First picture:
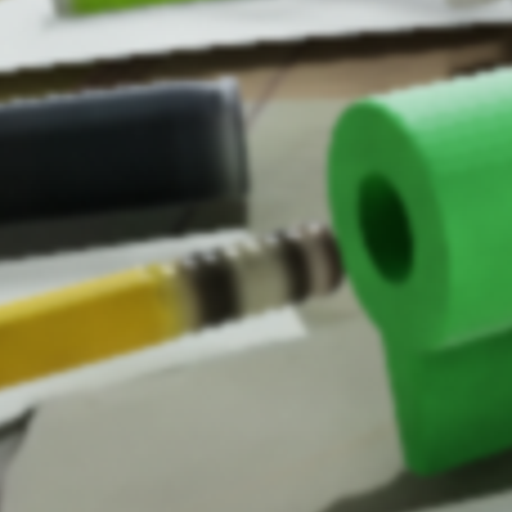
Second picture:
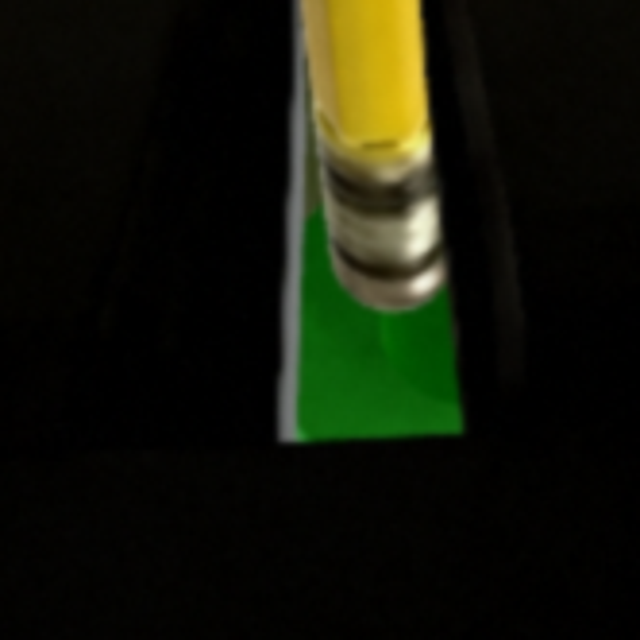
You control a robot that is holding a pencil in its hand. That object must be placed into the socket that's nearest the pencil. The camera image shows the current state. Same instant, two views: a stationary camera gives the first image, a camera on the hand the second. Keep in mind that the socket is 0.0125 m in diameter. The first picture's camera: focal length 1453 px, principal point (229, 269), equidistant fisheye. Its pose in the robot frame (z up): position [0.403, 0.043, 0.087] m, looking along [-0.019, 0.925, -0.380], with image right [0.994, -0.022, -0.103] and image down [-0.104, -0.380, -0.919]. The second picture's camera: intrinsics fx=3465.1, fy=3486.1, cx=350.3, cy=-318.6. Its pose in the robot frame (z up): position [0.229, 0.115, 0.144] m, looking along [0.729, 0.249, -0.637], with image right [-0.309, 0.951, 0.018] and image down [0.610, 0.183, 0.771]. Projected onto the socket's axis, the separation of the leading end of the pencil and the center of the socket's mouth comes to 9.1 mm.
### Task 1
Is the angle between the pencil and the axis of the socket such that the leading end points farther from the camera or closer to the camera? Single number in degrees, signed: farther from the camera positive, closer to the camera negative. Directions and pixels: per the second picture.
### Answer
-1
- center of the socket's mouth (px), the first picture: (384, 228)
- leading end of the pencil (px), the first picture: (328, 256)
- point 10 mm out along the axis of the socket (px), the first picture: (300, 250)
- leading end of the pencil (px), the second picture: (394, 261)
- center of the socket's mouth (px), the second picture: (475, 319)
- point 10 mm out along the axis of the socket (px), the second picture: (470, 241)
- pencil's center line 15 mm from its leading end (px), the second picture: (381, 130)
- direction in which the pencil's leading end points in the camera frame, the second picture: [0.06, 0.65, 0.76]
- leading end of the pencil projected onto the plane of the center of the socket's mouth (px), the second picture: (401, 332)
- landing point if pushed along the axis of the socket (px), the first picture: (406, 236)

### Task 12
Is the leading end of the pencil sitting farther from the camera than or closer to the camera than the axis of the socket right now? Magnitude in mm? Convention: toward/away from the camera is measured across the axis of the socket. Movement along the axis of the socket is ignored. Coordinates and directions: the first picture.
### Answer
4.7 mm closer

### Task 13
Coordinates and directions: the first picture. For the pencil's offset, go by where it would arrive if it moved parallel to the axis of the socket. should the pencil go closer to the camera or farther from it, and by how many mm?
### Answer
farther from the camera, 4.7 mm
